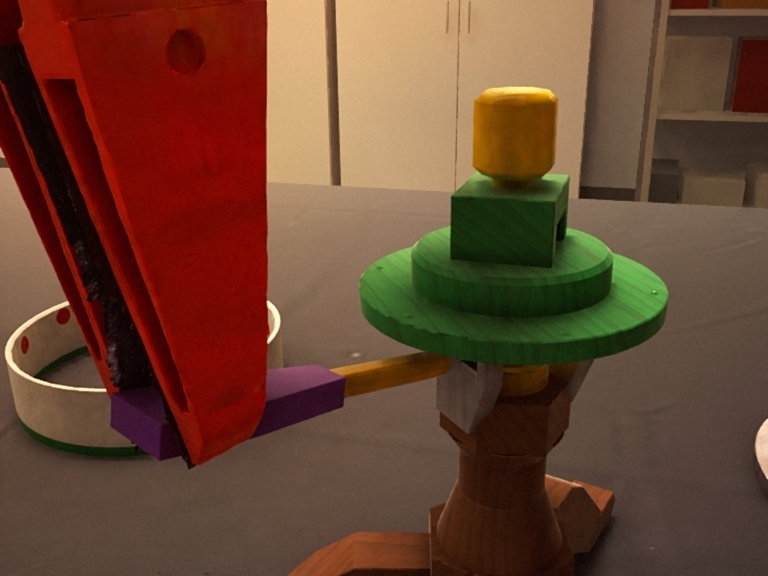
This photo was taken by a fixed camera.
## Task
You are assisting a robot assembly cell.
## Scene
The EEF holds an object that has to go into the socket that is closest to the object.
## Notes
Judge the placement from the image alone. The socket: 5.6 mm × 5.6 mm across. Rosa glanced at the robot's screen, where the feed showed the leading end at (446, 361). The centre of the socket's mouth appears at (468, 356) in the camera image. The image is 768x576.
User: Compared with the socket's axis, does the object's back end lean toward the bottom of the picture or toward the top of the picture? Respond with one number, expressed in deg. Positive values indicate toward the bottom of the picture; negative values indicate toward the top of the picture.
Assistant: -2

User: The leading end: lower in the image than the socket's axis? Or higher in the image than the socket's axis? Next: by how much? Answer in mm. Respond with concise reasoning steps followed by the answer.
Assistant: Leading end at (446, 361), socket at (468, 356)
Gap along the axis ≈ 5.4 mm
Pushed straight in, it lands at (467, 355)
Its miss has a component of 0.5 px toward the top of the picture
Scale that way ≈ 4.52 px/mm
Offset = 0.5 / 4.52 = 0.1 mm
Final answer: 0.1 mm higher

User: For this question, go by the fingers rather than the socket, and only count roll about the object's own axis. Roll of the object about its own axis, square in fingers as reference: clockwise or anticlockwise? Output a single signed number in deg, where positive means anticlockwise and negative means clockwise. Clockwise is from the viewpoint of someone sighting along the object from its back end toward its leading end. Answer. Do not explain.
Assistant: -1

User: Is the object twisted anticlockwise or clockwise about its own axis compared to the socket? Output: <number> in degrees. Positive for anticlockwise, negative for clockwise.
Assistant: 4

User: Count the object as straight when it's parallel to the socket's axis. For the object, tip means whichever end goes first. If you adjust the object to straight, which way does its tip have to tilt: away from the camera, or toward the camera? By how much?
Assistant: Toward the camera, 19 degrees

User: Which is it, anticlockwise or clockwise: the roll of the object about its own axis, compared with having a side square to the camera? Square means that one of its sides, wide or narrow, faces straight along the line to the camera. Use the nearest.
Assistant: Clockwise
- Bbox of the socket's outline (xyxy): [460, 339, 476, 373]
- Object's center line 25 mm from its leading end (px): (364, 378)
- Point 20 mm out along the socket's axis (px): (389, 376)
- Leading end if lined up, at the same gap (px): (447, 361)
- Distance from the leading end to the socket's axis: 0.4 mm
